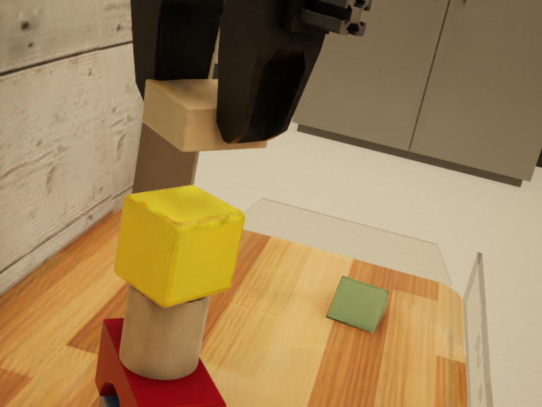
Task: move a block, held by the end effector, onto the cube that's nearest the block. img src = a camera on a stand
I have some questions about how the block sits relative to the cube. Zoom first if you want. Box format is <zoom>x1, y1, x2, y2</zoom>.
<zoom>30, 20, 280, 270</zoom>
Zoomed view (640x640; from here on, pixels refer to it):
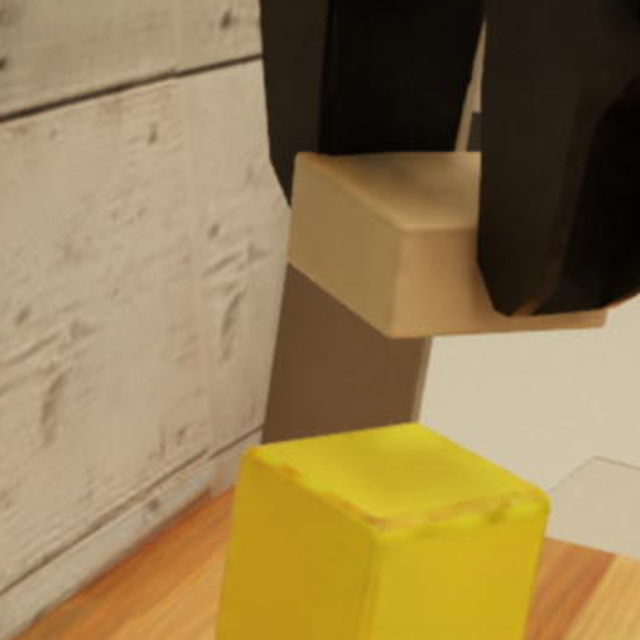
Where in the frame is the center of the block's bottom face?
[443, 295]
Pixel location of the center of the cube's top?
[400, 466]
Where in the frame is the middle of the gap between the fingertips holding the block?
[455, 259]
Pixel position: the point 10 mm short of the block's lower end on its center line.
[453, 216]
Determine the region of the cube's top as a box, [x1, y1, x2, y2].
[242, 416, 556, 524]
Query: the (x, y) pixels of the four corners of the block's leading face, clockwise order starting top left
[283, 261], [489, 255], [607, 329], [389, 341]
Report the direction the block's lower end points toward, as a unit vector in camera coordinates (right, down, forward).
[-0.15, 0.92, 0.37]
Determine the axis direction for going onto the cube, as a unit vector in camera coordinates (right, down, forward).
[-0.20, 0.92, 0.34]
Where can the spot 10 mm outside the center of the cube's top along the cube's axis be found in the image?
[413, 393]
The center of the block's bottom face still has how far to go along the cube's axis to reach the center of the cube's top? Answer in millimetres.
24.0 mm
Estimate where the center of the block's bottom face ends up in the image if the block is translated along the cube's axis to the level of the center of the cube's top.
[412, 474]
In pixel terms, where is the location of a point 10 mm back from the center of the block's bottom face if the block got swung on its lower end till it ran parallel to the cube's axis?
[457, 216]
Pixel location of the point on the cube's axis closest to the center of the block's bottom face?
[431, 288]
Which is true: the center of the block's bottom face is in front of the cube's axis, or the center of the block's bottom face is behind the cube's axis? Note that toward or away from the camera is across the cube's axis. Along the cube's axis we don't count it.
In front
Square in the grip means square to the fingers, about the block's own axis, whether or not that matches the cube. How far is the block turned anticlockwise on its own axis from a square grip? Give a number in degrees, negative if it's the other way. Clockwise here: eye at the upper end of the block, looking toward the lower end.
-11
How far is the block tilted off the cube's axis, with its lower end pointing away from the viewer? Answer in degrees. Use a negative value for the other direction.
1
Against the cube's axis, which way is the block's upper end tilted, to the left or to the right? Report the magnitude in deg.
Left, 3 deg
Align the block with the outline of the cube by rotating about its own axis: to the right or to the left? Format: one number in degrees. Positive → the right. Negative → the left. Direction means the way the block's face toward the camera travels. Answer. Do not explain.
13
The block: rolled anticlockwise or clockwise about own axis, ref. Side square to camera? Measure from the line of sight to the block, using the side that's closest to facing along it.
Anticlockwise
